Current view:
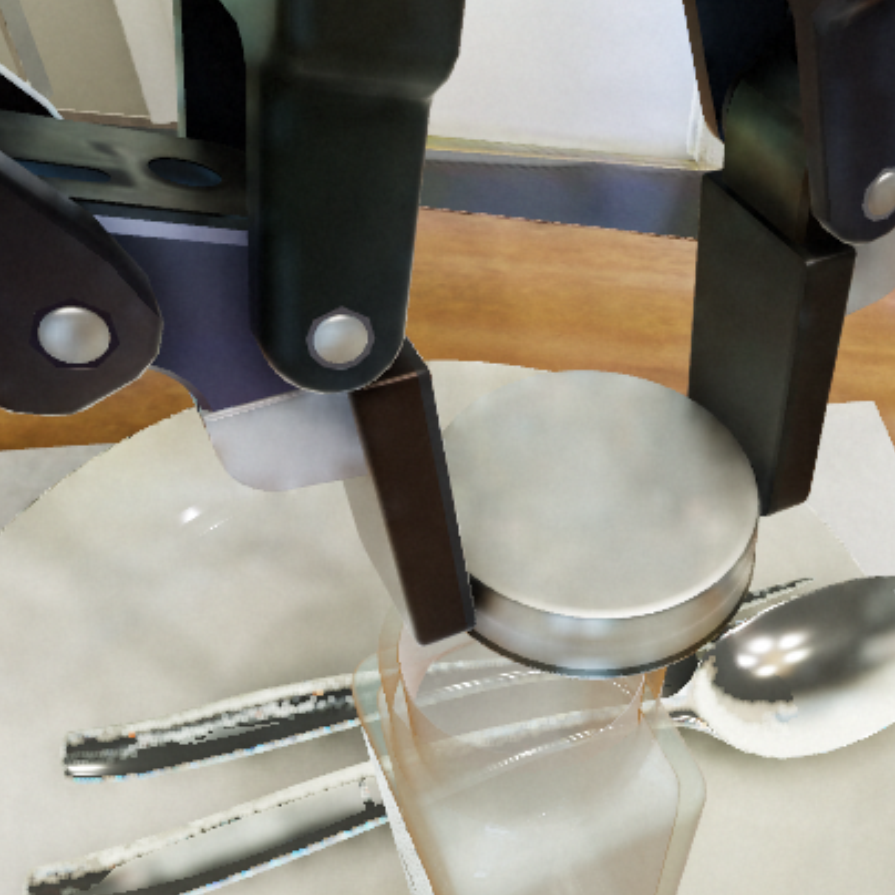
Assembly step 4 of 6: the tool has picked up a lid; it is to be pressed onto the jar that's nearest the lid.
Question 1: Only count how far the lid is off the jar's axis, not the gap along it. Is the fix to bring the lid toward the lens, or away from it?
Toward the lens, 12 mm.
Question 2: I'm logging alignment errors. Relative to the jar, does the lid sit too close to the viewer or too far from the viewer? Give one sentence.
It sits too far from the viewer.
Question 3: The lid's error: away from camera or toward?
Away from the camera.
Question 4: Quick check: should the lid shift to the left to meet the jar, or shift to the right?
It should shift to the left.
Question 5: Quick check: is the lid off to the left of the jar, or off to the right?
It's off to the right.
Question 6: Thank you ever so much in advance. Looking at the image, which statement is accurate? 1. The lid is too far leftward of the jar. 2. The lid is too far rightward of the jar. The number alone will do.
2
